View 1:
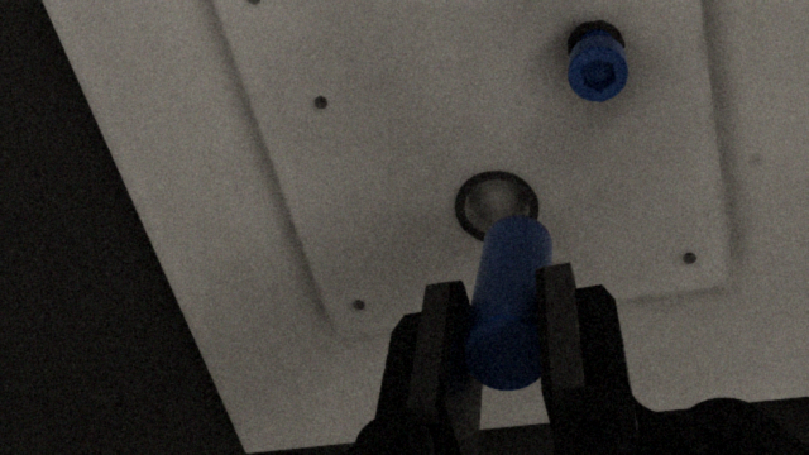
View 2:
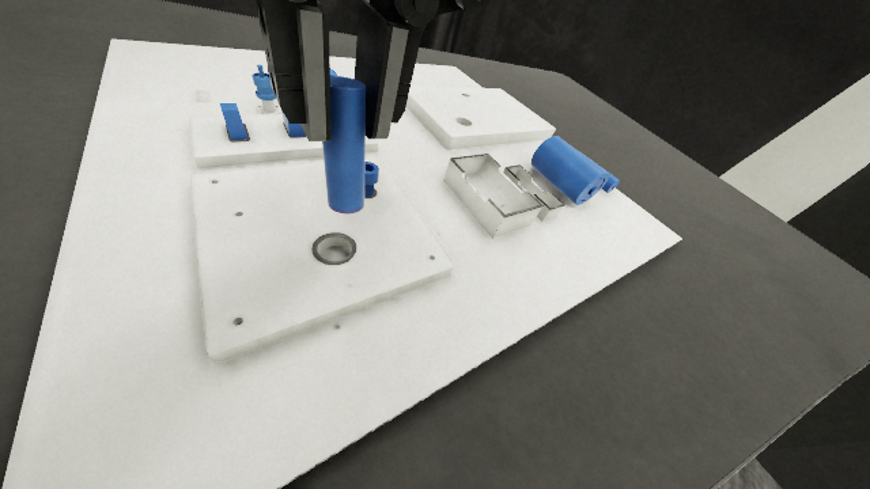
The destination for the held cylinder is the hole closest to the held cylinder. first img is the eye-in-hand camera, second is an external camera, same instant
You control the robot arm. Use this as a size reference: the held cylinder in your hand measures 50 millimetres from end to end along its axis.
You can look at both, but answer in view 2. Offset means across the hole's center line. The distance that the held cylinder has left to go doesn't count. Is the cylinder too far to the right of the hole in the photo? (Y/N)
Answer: Y
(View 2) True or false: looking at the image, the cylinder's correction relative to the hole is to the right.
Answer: False
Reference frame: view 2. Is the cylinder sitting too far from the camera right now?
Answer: Yes
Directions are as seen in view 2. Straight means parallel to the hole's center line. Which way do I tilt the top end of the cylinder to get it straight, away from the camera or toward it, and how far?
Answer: Toward the camera, 8 degrees
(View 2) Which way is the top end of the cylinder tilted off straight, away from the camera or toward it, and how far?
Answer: Away from the camera, 8 degrees
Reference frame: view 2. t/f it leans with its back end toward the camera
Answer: false
